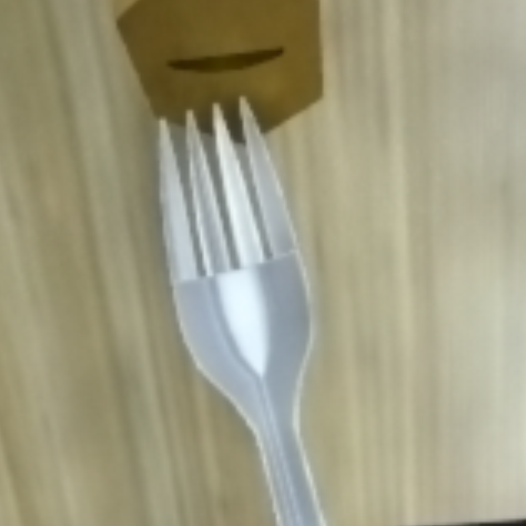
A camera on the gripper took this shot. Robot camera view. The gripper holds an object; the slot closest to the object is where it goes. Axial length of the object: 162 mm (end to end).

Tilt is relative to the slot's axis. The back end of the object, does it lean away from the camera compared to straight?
Yes
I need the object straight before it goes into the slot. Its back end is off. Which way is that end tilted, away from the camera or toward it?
Away from the camera.
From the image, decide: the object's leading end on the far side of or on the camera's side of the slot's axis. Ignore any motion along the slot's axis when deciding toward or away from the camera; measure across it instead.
far side
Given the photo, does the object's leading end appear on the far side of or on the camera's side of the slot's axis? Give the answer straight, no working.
far side
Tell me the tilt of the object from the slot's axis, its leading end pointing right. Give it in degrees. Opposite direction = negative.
-12
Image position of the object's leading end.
(201, 106)
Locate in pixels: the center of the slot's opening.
(226, 63)
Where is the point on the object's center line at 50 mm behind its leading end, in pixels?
(252, 337)
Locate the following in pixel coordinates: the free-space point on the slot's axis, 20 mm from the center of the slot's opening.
(227, 149)
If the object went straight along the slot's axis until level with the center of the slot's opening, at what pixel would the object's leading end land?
(201, 88)
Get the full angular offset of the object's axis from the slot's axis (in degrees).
13°
